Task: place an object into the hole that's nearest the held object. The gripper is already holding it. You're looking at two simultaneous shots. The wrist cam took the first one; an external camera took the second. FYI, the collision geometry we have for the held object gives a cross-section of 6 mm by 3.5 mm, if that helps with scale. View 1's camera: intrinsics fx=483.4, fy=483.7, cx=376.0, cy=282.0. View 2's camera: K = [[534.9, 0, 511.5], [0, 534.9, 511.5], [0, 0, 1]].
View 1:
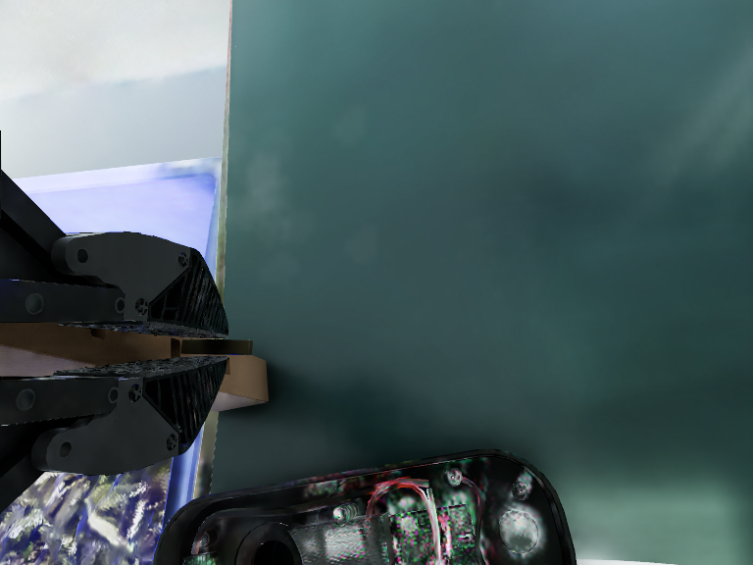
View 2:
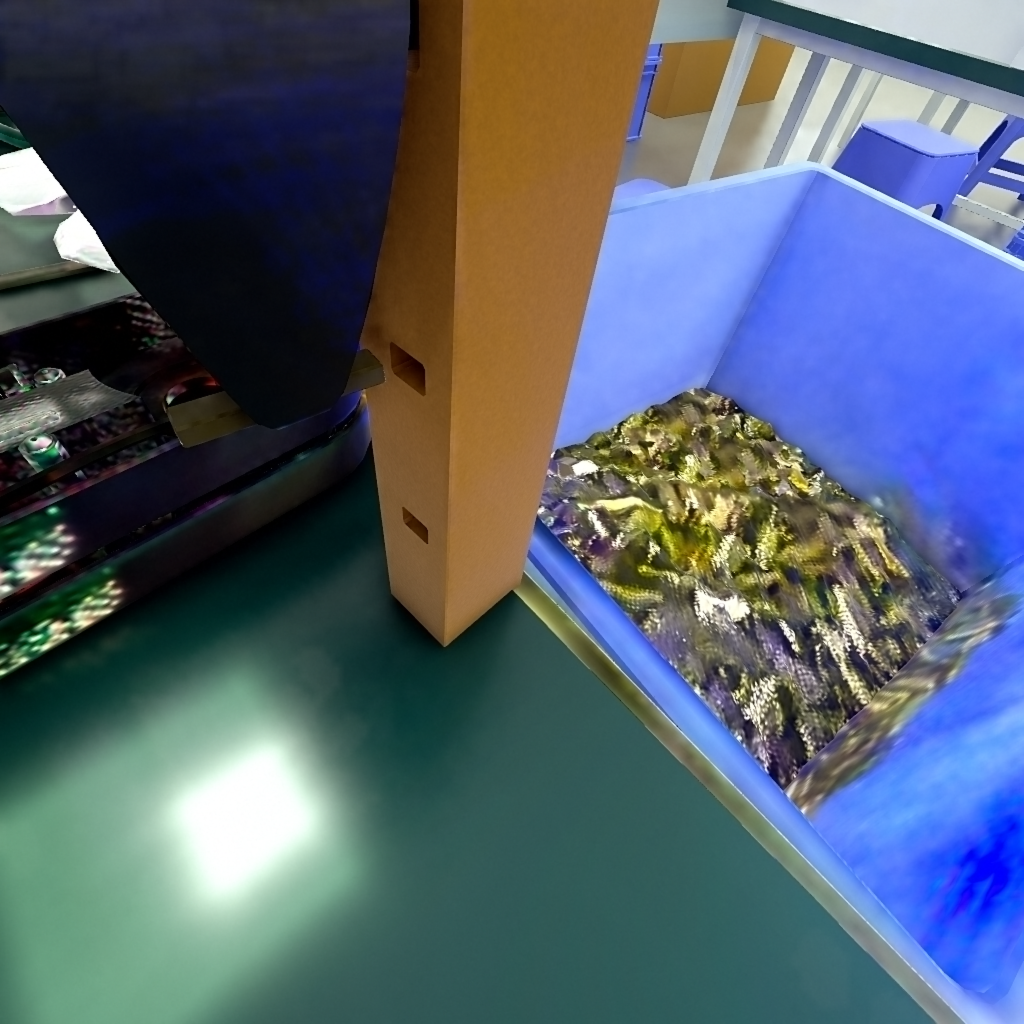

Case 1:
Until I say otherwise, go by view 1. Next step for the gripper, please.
Swing the object's tail end 11° toward the top of the picture and 2° further from the camera, pivoting on its leading end. Roll it 6° clockwise, as seen from its tail end. Move the object 3.1 mm further from the camera. Then slide it straight in.
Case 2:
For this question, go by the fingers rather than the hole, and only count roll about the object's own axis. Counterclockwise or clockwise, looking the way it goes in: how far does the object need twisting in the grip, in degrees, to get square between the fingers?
counterclockwise, 5 degrees
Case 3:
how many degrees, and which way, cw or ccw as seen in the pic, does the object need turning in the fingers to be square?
5° ccw
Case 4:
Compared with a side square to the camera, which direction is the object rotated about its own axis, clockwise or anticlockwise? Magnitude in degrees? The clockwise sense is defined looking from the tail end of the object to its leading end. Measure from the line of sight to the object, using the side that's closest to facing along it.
Unclear from this view: somewhere between 8° clockwise and 21° anticlockwise. I'd look again from closer, or from another side.
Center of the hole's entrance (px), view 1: (175, 349)
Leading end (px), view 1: (183, 346)
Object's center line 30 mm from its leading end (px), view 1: (250, 347)
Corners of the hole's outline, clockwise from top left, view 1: (170, 337), (180, 340), (180, 361), (170, 358)
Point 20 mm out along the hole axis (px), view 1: (219, 340)
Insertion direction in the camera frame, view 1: [-0.97, 0.21, 0.14]
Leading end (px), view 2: (377, 364)
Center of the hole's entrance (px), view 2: (407, 369)
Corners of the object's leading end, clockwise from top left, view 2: (367, 346), (383, 363), (387, 383), (370, 365)
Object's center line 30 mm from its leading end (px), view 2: (174, 428)
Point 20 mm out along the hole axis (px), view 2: (302, 420)
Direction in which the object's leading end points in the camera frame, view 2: [0.82, -0.40, 0.41]
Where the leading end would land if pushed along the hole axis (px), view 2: (404, 352)
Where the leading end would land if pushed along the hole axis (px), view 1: (171, 349)
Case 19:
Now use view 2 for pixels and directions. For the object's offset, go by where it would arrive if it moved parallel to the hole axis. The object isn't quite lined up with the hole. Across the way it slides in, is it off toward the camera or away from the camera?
toward
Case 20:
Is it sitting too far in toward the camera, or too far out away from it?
Too far in toward the camera
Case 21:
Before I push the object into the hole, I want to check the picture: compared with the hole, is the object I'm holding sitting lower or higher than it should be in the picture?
higher
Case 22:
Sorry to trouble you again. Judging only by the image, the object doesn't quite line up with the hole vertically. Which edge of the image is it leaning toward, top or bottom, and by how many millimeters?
Top, 2.6 mm
